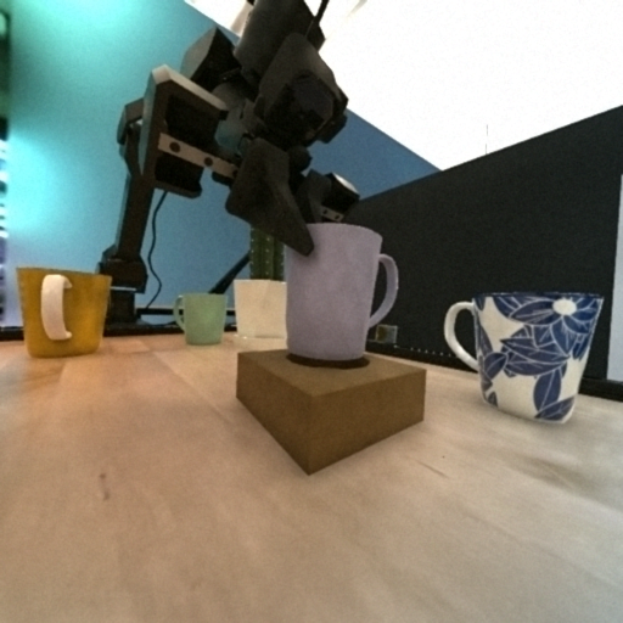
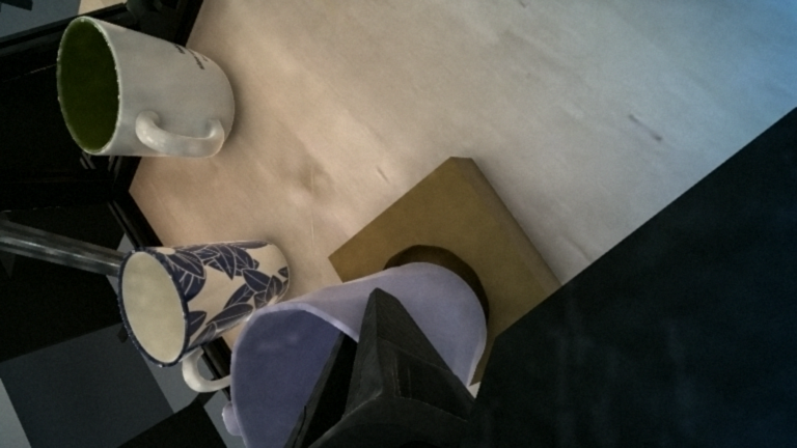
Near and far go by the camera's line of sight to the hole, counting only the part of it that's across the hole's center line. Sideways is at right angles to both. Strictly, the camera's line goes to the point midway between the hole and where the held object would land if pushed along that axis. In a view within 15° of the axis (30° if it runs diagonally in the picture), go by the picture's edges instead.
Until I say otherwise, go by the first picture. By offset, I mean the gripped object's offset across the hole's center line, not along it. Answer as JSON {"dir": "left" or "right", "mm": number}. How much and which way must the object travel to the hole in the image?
{"dir": "right", "mm": 3.0}

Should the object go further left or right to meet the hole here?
right

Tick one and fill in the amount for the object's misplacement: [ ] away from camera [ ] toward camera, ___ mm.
Away from camera, 7.1 mm

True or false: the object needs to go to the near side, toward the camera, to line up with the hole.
True
